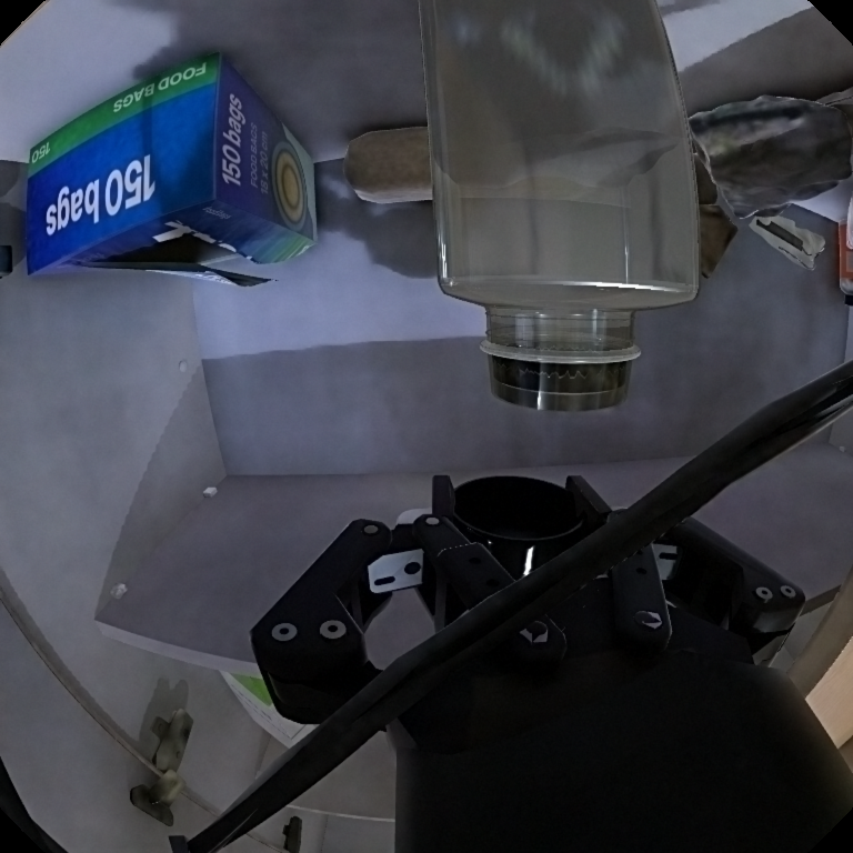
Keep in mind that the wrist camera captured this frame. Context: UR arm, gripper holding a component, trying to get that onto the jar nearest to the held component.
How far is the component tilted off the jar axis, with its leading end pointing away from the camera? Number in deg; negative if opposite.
+5
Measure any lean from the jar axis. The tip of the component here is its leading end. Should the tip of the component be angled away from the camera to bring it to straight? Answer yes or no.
no
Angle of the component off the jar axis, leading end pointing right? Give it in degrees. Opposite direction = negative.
+3
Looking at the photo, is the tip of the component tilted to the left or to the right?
To the right.
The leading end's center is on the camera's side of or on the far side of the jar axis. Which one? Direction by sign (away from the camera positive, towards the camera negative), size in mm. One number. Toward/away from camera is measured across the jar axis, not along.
-5.9
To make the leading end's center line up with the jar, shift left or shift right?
Right
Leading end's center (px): (517, 502)
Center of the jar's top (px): (558, 391)
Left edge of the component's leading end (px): (448, 494)
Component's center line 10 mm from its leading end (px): (515, 525)
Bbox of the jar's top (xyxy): [490, 375, 626, 412]
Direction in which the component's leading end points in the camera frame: [0.02, -0.96, -0.28]
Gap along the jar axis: 42.7 mm
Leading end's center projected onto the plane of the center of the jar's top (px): (521, 394)
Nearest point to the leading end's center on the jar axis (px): (551, 497)
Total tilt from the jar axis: 6°
